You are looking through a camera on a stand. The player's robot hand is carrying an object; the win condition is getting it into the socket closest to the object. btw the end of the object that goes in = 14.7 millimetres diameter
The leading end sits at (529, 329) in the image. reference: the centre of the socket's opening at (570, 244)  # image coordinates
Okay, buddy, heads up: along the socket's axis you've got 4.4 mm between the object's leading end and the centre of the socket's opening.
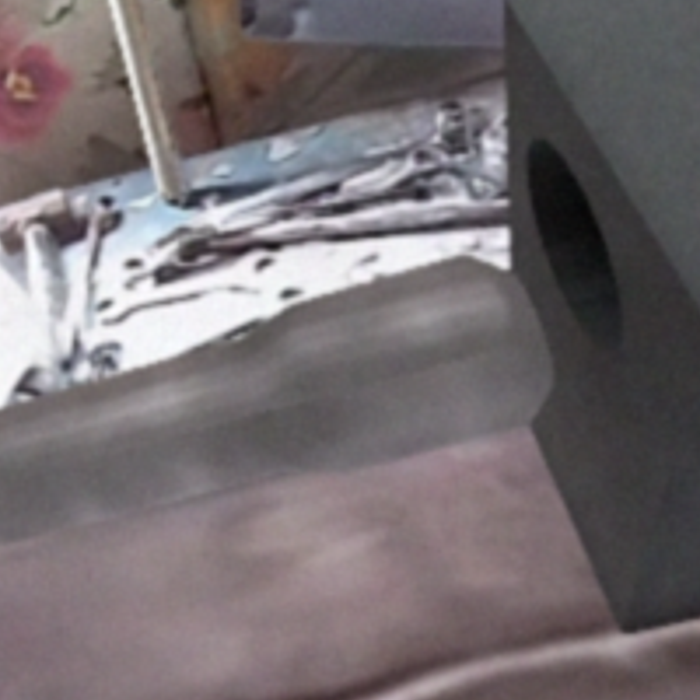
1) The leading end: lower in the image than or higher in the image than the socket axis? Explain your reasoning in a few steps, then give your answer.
Leading end at (529, 329), socket at (570, 244)
Gap along the axis ≈ 4.4 mm
Pushed straight in, it lands at (583, 314)
Its miss has a component of 70.7 px toward the bottom of the picture
Scale that way ≈ 12.69 px/mm
Offset = 70.7 / 12.69 = 5.6 mm
Final answer: Lower
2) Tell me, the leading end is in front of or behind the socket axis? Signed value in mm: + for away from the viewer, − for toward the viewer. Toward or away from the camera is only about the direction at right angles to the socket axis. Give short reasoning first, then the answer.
Leading end at (529, 329), socket at (570, 244)
Gap along the axis ≈ 4.4 mm
Pushed straight in, it lands at (583, 314)
Its miss has a component of 11.3 px away from the viewer
Scale that way ≈ 3.22 px/mm
Offset = 11.3 / 3.22 = 3.5 mm
Final answer: 3.5
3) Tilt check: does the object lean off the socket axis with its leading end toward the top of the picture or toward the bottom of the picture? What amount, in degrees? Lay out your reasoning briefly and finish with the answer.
Leading end at (529, 329)
30 mm back along its center line: (184, 425)
If it were straight, that would be at (184, 423)
The difference has a component of 1.4 px toward the bottom of the picture
At about 11.64 px/mm, that's 1.4 / 11.64 = 0.1 mm
Its back end leans asin(0.1 / 30) = 0° that way
Final answer: 0 deg
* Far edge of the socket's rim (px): (546, 255)
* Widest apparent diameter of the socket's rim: 226 px
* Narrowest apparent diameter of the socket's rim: 59 px
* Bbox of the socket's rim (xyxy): [526, 139, 621, 352]
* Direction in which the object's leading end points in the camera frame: [0.94, -0.30, -0.17]
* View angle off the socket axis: 76 deg
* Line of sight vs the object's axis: 80 deg
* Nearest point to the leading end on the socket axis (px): (514, 260)
